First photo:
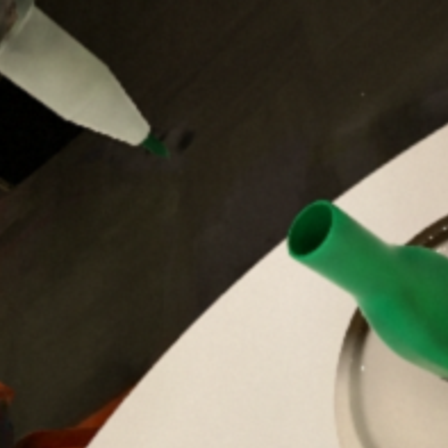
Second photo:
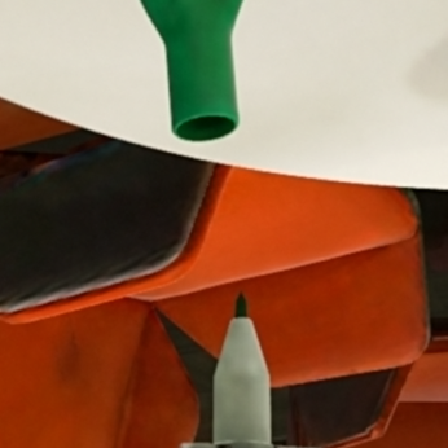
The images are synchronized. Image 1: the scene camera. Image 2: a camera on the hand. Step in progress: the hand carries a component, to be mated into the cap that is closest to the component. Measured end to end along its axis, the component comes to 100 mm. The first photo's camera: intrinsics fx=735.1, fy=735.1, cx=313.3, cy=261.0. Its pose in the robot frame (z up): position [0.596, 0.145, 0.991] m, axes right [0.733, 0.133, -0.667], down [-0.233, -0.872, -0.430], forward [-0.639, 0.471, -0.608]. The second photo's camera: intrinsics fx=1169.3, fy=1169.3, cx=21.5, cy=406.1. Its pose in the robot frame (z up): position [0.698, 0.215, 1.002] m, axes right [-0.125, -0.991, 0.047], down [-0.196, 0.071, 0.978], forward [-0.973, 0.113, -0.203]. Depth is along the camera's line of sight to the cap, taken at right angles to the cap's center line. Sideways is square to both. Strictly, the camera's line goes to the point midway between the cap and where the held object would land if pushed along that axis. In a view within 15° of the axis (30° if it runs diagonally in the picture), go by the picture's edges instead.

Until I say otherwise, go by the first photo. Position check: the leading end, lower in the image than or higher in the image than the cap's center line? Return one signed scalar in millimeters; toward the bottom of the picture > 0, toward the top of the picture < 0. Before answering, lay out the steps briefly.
Leading end at (171, 158), cap at (310, 229)
Gap along the axis ≈ 27.0 mm
Pushed straight in, it lands at (307, 247)
Its miss has a component of 17.0 px toward the bottom of the picture
Scale that way ≈ 6.36 px/mm
Offset = 17.0 / 6.36 = 2.7 mm
Final answer: 2.7
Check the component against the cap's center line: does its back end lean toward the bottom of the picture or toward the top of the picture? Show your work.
Leading end at (171, 158)
20 mm back along its center line: (43, 59)
If it were straight, that would be at (37, 70)
The difference has a component of 12.4 px toward the top of the picture
At about 8.5 px/mm, that's 12.4 / 8.5 = 1.5 mm
Its back end leans asin(1.5 / 20) = 4° that way, so its leading end points toward the bottom of the picture
Final answer: Up
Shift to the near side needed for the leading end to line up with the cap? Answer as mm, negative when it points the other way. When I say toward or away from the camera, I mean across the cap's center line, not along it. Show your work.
The first photo: leading end at (171, 158), cap at (310, 229)
The second photo: leading end at (241, 289), cap at (205, 128)
Let g be the gap along the axis, d the offset away from the first photo's camera, and s the offset downward in the first photo
s ≈ 2.7 mm
In the first photo it looks 20.7 mm out along the axis: 0.81 g + 0.59 d - 0.01 s = 20.7
In the second photo it looks 3.3 mm across the axis (right is positive): -0.66 d + 0.75 s = 3.3
Solving: g = 27.0 mm, d = -1.9 mm
Final answer: -1.9
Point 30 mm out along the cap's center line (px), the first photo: (159, 126)
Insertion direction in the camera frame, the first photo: [0.67, 0.43, 0.61]
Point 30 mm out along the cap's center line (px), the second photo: (220, 309)
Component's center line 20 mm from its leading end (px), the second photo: (241, 415)
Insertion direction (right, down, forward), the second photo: [-0.05, -0.98, 0.20]
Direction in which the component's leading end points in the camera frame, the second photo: [0.03, -0.98, 0.21]
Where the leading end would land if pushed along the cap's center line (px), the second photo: (226, 126)
